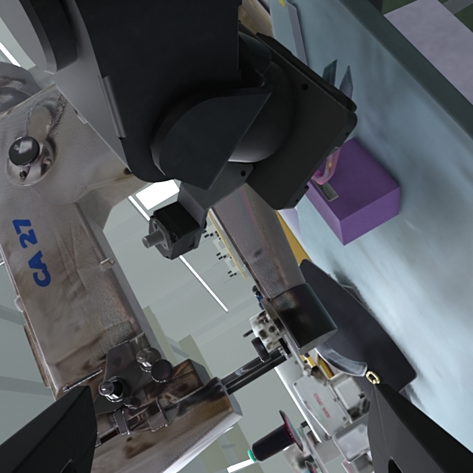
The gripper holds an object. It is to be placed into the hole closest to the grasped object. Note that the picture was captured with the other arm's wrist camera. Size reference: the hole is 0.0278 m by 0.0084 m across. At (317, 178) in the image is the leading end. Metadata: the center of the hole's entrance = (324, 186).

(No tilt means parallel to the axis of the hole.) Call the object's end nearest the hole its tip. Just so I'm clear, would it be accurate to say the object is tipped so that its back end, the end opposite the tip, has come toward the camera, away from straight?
No

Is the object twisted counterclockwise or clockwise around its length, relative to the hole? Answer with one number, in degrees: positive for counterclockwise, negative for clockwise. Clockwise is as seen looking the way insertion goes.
13

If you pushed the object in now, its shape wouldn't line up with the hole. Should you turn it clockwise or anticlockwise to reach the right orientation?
Turn it clockwise.

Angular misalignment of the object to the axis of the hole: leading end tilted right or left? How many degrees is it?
left, 16°

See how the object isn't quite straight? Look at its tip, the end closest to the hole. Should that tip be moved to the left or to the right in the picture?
Right

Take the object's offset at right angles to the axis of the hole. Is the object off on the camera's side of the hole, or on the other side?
the camera's side

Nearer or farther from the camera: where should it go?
farther
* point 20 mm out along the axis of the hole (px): (321, 172)
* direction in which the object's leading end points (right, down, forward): [-0.01, 0.60, 0.80]
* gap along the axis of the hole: 18.8 mm
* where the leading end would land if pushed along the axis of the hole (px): (319, 191)
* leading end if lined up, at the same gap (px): (321, 173)
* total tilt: 17°
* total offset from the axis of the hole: 5.6 mm
